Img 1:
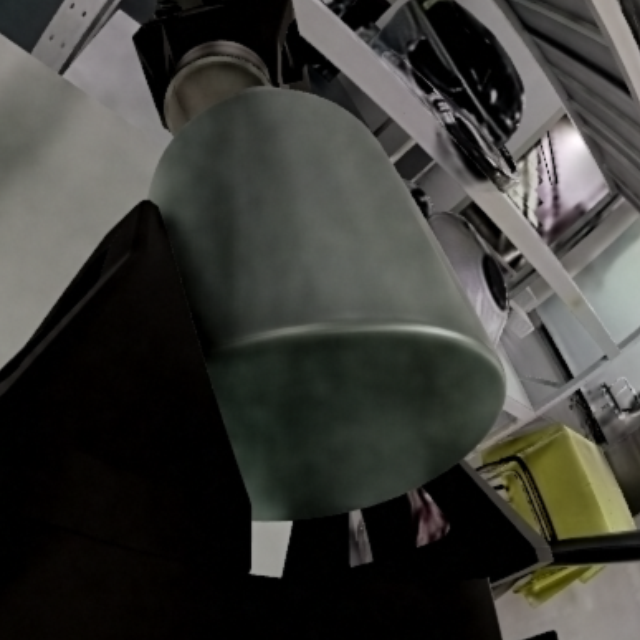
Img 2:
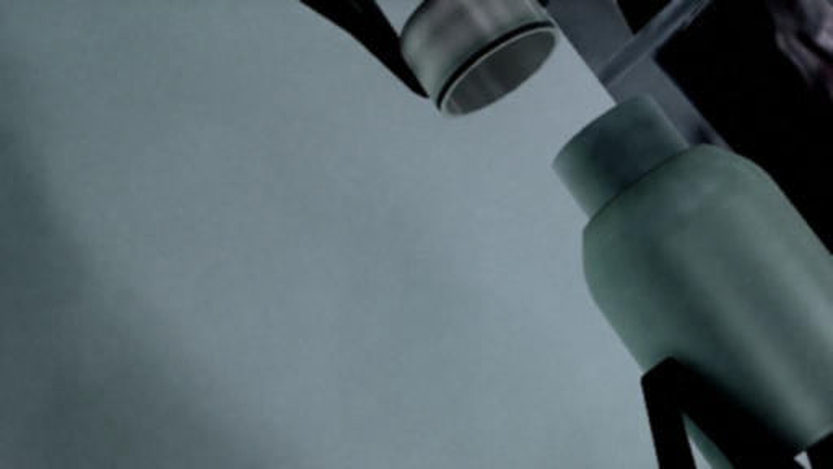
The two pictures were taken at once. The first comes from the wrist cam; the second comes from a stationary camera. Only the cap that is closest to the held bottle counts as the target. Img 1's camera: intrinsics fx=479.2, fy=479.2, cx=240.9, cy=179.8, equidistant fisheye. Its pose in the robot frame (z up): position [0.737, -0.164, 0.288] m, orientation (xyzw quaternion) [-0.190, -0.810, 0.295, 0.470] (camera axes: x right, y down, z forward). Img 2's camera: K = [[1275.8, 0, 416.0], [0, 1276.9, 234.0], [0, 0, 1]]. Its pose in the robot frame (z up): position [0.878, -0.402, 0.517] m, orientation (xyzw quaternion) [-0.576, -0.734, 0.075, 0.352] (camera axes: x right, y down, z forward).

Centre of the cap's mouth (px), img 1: [220, 110]
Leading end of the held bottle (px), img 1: [261, 138]
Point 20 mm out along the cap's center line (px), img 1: [218, 128]
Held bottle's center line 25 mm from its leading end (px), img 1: [267, 172]
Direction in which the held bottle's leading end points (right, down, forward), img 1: [-0.03, -0.51, 0.86]
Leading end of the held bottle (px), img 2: [602, 133]
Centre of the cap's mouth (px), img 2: [500, 73]
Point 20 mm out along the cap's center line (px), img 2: [531, 117]
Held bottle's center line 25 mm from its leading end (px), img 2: [644, 190]
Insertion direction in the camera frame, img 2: [-0.52, -0.81, 0.26]
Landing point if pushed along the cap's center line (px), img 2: [538, 43]
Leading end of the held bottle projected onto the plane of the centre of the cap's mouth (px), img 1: [256, 99]
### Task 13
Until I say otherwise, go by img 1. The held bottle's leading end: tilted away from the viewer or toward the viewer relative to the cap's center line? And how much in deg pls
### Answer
0°
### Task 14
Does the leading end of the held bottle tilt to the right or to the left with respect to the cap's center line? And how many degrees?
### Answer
1° left
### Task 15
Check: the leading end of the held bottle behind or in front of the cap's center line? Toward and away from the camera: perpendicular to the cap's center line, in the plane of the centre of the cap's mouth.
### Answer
In front
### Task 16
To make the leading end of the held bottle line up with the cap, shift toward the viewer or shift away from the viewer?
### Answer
Away
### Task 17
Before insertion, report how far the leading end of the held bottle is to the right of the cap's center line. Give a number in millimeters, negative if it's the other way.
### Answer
17
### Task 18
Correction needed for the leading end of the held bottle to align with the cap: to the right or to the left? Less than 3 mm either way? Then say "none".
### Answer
Left
